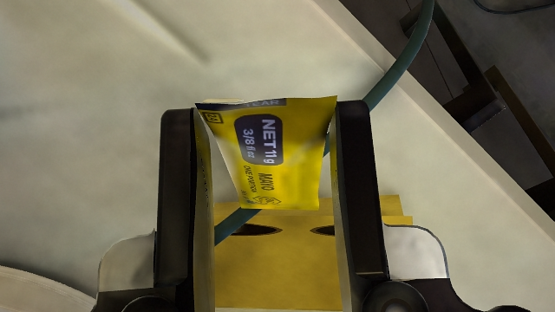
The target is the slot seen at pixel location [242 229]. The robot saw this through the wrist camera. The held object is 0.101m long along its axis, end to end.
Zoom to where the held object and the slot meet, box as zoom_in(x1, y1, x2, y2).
zoom_in(140, 0, 410, 270)
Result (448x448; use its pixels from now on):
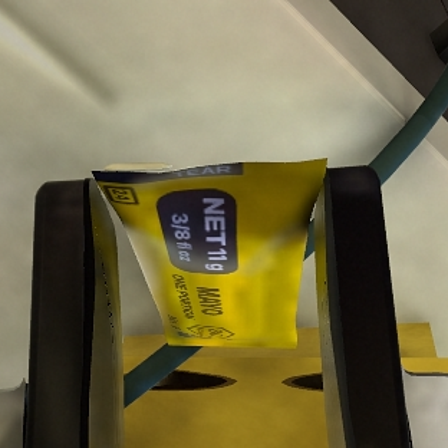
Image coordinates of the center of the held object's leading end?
[232, 345]
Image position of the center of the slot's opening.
[169, 379]
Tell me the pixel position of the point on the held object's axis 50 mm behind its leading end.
[223, 280]
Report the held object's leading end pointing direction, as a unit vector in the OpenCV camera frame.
[0.03, 0.32, 0.95]
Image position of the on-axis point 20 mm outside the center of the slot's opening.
[153, 358]
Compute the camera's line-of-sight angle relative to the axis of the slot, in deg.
19°
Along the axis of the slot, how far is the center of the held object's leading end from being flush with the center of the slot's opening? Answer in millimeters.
29.5 mm
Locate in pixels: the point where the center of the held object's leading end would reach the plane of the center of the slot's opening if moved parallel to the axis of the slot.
[247, 378]
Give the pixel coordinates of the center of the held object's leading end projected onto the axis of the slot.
[144, 347]
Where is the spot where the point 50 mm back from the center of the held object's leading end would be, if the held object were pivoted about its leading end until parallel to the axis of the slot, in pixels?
[193, 264]
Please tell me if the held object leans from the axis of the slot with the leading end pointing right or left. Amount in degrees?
left, 6°
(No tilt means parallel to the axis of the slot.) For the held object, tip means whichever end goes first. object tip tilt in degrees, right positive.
-6
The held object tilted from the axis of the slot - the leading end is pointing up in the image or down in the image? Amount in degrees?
up, 4°
